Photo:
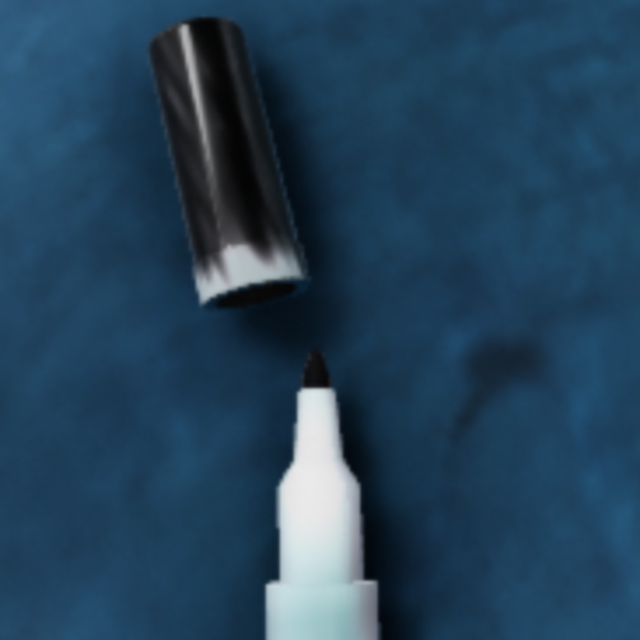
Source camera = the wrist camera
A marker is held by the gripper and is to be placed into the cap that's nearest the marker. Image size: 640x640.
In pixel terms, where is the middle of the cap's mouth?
(256, 295)
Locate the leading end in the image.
(315, 351)
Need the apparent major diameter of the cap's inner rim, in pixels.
86
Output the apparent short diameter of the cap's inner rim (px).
18
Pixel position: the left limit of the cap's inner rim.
(214, 305)
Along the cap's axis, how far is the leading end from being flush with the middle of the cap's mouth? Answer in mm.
10.1 mm
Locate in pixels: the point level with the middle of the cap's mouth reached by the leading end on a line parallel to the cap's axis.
(300, 286)
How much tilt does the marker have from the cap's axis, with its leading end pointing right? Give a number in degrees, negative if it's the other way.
11
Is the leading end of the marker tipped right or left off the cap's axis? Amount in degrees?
11 degrees right
